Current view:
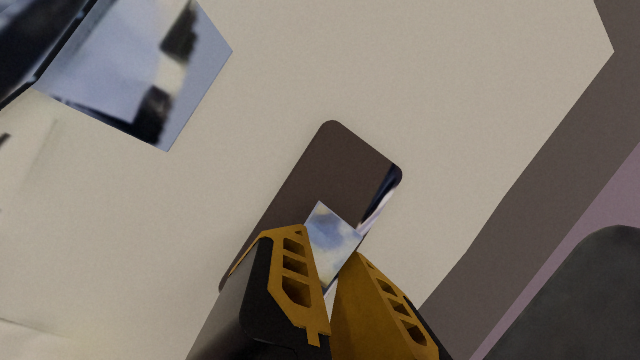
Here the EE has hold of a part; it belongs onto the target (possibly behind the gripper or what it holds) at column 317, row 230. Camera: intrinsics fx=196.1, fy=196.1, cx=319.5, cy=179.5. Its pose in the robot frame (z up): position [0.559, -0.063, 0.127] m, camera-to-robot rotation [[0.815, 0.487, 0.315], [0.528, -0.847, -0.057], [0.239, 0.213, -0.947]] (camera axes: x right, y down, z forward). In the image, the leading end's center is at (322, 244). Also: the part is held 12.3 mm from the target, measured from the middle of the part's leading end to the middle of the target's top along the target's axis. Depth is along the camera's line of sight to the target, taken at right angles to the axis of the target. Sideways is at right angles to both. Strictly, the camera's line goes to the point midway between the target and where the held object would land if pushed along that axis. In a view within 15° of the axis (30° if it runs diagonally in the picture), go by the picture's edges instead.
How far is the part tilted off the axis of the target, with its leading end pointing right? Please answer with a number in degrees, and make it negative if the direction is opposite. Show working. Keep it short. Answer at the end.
Leading end at (322, 244)
10 mm back along its center line: (325, 255)
If it were straight, that would be at (326, 254)
The difference has a component of 1.5 px left
At about 1.77 px/mm, that's 1.5 / 1.77 = 0.8 mm
Its tail end leans asin(0.8 / 10) = 5° that way, so its leading end points right
=> 5

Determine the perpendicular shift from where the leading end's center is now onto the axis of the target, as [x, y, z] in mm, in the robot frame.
[-2.1, 2.8, 0.0]

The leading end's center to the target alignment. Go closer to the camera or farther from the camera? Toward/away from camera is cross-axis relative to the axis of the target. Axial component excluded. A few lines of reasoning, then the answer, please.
Leading end at (322, 244), target at (317, 230)
Gap along the axis ≈ 12.3 mm
Pushed straight on, it lands at (317, 235)
Its miss has a component of 4.3 px farther from the camera
Scale that way ≈ 1.31 px/mm
Offset = 4.3 / 1.31 = 3.3 mm
=> Closer

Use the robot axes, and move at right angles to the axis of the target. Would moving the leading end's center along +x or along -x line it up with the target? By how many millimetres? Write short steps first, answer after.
Move right ≈ 1.1 mm, along [0.56, 0.83, 0.00]
Move farther from the camera ≈ -3.3 mm, along [0.83, -0.56, 0.00]
x: 1.1 × 0.56 + -3.3 × 0.83 = -2.1 mm
=> 2.1 mm -x

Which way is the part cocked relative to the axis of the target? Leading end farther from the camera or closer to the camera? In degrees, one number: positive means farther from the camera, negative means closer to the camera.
-2

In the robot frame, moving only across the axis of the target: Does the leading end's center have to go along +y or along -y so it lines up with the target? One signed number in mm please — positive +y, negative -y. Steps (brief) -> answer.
Move right ≈ 1.1 mm, along [0.56, 0.83, 0.00]
Move farther from the camera ≈ -3.3 mm, along [0.83, -0.56, 0.00]
y: 1.1 × 0.83 + -3.3 × -0.56 = 2.8 mm
=> 2.8
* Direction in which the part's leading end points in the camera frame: [-0.18, -0.28, 0.94]
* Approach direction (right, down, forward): [-0.24, -0.21, 0.95]
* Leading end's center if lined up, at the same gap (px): (321, 239)
